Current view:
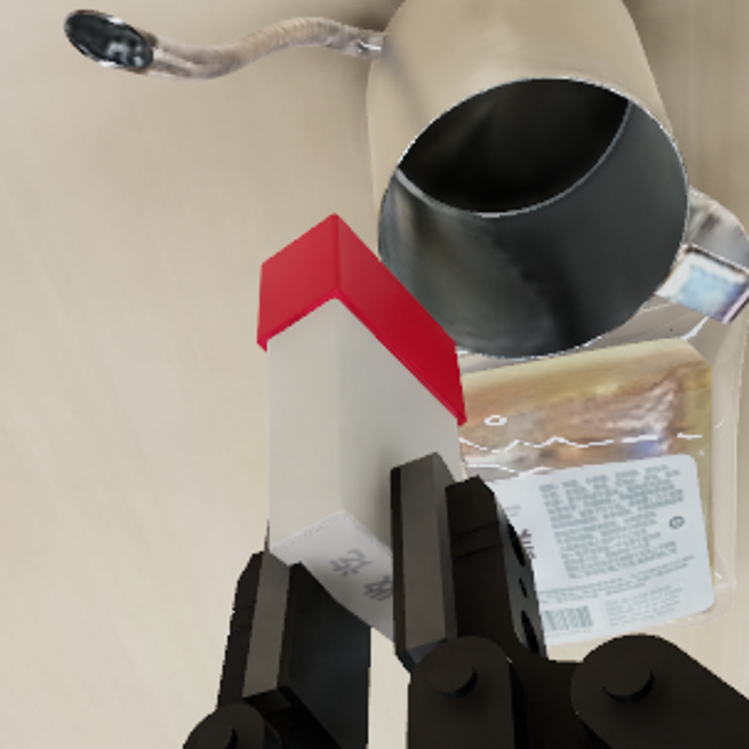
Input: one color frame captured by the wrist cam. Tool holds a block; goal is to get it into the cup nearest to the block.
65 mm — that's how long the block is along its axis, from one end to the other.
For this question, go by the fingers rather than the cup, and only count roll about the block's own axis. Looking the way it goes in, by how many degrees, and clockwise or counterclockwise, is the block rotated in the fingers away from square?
It's rotated 11° counterclockwise away from square.
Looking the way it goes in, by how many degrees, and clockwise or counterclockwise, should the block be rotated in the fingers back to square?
It should be rotated 11° clockwise back to square.
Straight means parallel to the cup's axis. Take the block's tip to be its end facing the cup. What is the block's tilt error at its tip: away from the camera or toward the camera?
The tip is off by 8° toward the camera.
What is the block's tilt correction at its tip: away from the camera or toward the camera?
The tip needs 8° away from the camera.
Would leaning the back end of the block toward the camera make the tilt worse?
No
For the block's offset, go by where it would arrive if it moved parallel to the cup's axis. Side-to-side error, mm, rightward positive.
-33.6 mm
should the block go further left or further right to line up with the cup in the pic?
further right
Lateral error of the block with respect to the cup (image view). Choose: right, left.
Left
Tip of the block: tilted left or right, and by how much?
Left by 3°
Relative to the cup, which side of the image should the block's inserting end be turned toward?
Right
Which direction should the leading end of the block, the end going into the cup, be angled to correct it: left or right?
right
